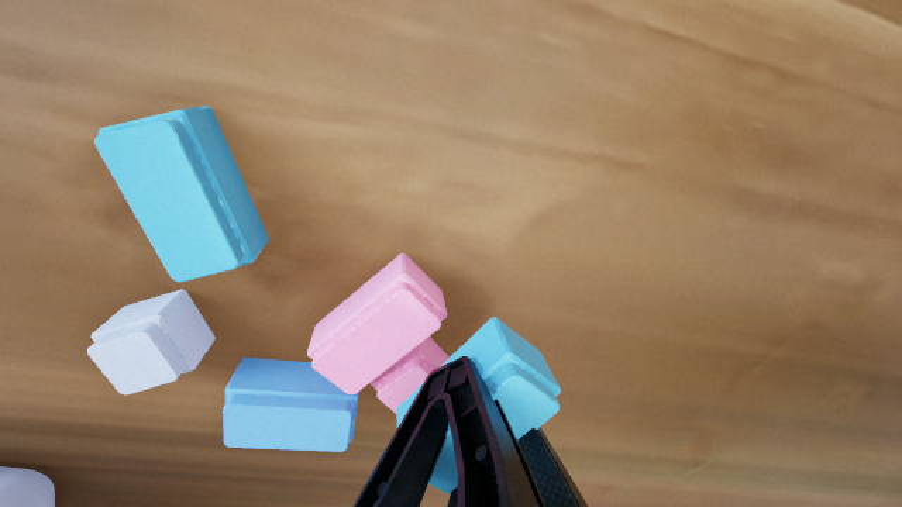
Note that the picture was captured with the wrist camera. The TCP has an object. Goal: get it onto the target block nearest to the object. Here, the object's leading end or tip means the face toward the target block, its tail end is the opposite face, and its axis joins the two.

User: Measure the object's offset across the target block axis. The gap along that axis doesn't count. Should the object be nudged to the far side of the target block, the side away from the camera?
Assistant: No
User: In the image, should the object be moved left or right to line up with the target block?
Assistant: Left
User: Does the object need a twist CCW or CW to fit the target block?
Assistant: It needs a 6.9° twist CW.
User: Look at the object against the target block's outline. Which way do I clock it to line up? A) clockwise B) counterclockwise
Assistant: A
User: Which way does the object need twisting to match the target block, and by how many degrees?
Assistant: Clockwise, 6.9°
